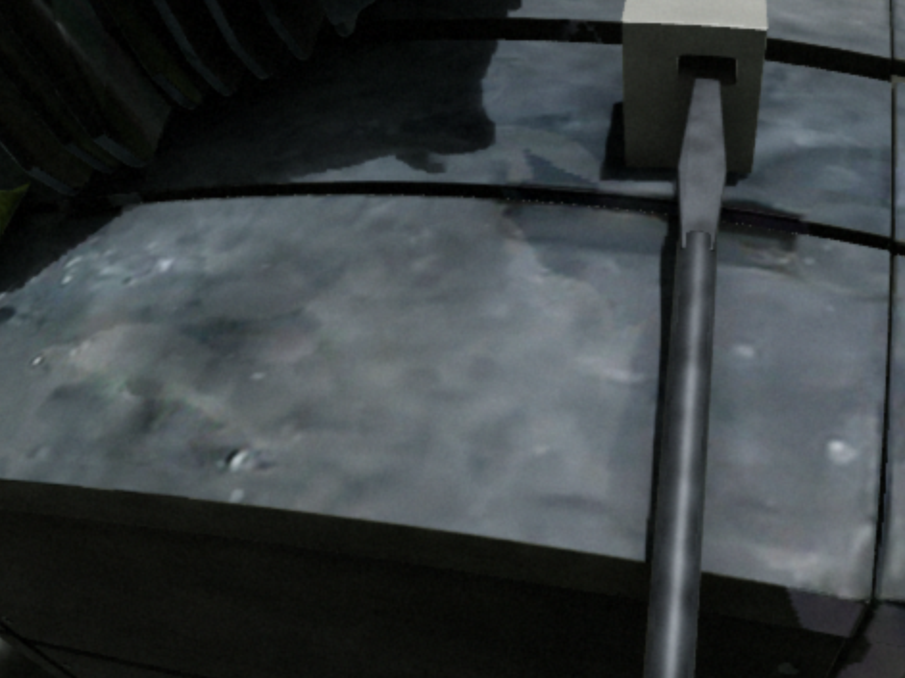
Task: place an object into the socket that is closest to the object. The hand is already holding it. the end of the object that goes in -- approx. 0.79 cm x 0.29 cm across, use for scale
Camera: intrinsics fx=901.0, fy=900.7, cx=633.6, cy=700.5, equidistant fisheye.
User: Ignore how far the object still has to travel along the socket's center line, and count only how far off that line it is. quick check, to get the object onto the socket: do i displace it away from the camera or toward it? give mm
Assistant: toward the camera, 2.2 mm

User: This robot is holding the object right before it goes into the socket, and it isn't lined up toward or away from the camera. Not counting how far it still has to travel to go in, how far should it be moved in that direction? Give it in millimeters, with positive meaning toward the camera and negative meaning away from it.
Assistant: +2.2 mm

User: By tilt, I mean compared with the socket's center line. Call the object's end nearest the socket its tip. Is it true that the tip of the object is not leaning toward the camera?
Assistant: No

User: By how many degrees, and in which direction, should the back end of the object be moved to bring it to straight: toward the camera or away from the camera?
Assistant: 7°, toward the camera

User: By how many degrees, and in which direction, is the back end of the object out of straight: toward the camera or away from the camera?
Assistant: 7°, away from the camera
